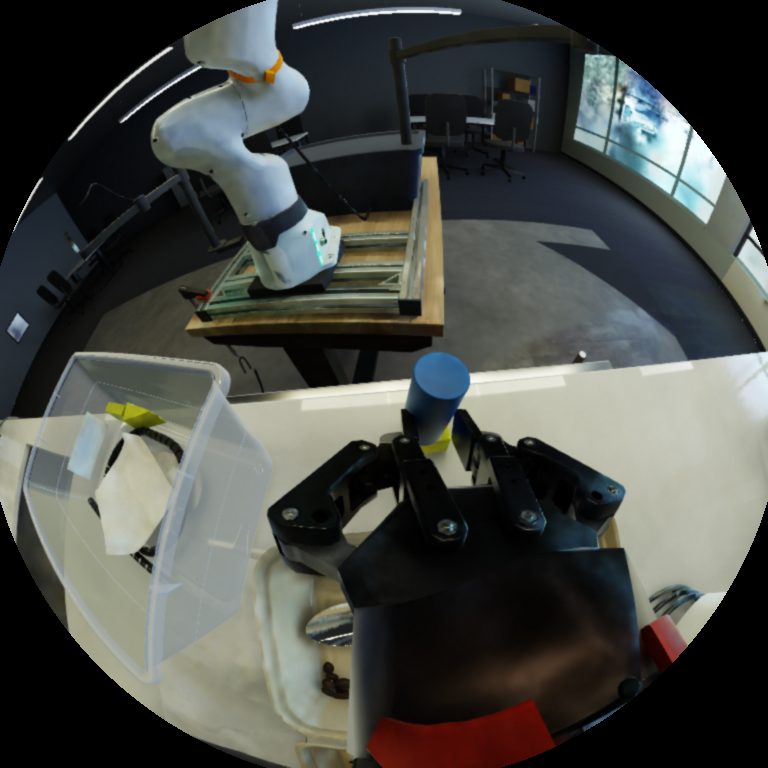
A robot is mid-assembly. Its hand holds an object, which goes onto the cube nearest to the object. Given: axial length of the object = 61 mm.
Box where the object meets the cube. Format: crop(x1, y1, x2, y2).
crop(350, 330, 500, 480)
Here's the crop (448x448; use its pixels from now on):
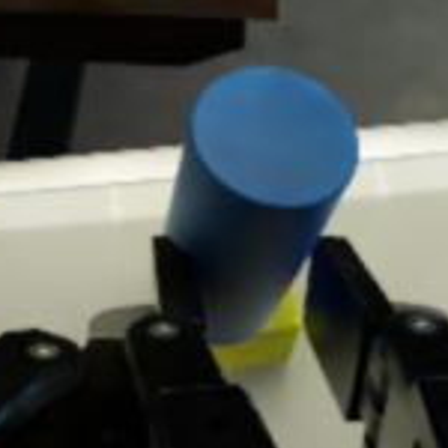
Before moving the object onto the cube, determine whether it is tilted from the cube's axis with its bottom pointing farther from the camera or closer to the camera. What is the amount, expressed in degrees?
4° closer
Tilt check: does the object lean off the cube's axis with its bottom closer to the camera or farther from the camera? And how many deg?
4° closer
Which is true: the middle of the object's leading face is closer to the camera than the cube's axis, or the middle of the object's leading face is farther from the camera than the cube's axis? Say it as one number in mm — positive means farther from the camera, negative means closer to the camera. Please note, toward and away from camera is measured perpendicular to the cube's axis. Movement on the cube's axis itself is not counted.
-3.8
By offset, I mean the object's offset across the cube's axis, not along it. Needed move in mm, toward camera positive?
-3.8 mm
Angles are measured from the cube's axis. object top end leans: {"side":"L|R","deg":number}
{"side":"R","deg":10}
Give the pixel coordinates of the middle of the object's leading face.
[216, 286]
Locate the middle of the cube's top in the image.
[234, 281]
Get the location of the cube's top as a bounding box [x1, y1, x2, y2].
[168, 220, 303, 345]
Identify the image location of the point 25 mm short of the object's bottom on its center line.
[239, 234]
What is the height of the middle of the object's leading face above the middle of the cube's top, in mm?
5.9
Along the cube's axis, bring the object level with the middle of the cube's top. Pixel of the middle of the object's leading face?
[216, 295]
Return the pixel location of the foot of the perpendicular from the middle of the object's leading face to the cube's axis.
[235, 271]
